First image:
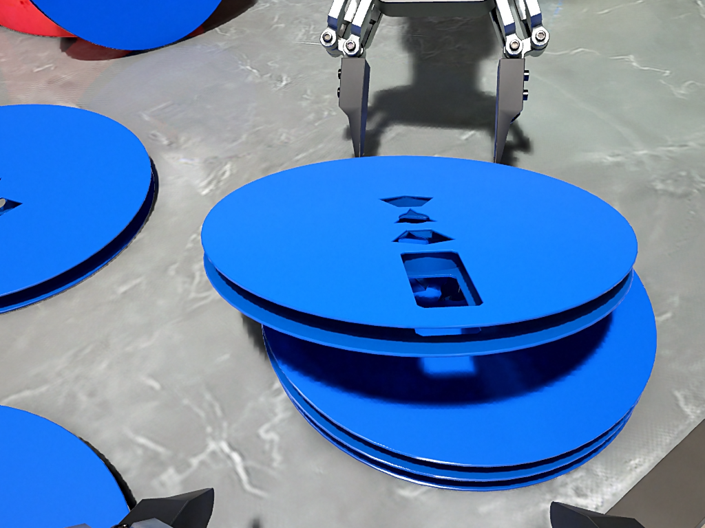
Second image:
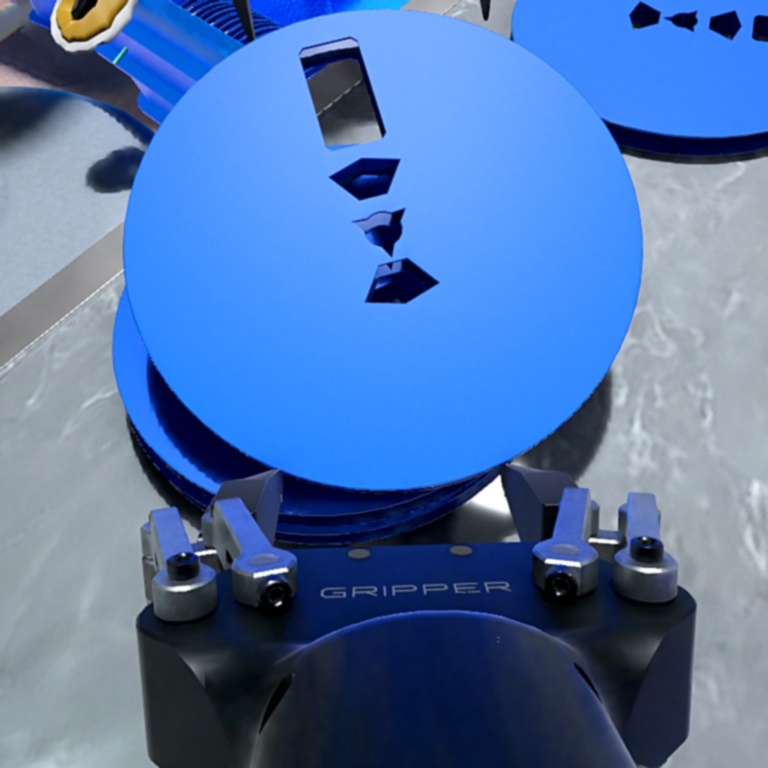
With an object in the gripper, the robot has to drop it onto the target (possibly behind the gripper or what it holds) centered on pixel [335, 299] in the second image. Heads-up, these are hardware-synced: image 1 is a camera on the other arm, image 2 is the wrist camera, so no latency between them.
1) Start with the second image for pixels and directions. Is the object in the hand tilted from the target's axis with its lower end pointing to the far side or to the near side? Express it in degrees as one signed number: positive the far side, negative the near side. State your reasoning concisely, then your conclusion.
Lower end at x=383, y=243
10 mm back along its center line: x=383, y=231
If it were straight, that would be at x=380, y=223
The difference has a component of 6.6 px to the near side
At about 2.15 px/mm, that's 6.6 / 2.15 = 3.1 mm
Its top leans asin(3.1 / 10) = 18° that way, so its lower end points to the far side
Final answer: 18

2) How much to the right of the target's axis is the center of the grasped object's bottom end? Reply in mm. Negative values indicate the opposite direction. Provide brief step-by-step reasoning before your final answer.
Lower end at x=383, y=243, target at x=335, y=299
Gap along the axis ≈ 27.8 mm
Pushed straight on, it lands at x=389, y=291
Its miss has a component of 54.0 px right
Scale that way ≈ 2.54 px/mm
Offset = 54.0 / 2.54 = 21.3 mm
Final answer: 21.3
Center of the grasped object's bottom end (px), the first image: x=413, y=242
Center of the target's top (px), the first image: x=454, y=290
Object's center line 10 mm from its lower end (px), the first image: x=414, y=221
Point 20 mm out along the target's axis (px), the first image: x=460, y=258
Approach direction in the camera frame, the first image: [-0.02, 0.72, 0.69]
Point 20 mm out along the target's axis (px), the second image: x=327, y=265
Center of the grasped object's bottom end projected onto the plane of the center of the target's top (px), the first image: x=408, y=287
